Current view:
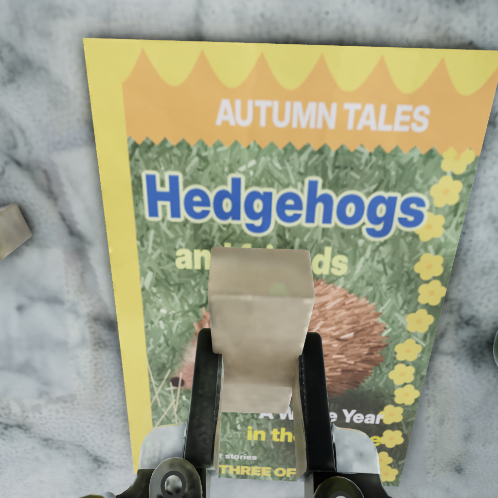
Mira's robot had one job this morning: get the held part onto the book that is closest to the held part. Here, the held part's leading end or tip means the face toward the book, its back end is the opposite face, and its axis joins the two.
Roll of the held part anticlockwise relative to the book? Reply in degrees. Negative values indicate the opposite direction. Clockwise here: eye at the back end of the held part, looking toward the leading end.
0
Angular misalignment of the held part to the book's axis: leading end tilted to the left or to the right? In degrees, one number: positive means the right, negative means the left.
-1
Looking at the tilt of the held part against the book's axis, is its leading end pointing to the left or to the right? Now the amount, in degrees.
1° left
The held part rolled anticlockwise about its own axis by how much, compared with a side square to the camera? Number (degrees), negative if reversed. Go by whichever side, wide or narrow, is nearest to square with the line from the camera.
-2
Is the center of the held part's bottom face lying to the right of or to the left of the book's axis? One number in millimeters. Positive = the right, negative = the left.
-7
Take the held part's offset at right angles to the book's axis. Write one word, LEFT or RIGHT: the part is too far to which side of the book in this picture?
LEFT
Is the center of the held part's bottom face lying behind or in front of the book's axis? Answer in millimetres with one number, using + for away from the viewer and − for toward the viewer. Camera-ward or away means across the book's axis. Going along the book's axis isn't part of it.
-14
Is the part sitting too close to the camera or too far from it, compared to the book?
Too close
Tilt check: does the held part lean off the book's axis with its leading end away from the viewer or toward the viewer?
toward
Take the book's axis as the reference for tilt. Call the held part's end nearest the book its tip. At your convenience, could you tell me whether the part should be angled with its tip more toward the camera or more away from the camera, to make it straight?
Away
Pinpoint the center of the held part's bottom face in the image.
(255, 323)
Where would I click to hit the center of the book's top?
(274, 311)
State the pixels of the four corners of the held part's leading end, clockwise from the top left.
(211, 245), (310, 247), (285, 374), (220, 373)
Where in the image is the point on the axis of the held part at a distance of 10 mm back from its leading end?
(255, 351)
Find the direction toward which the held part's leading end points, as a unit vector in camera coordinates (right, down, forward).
[0.01, -0.75, 0.66]
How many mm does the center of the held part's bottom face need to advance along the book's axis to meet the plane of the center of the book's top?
30 mm
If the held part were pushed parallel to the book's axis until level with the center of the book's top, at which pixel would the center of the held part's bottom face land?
(257, 280)
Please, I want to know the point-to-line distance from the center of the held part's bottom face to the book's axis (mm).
15
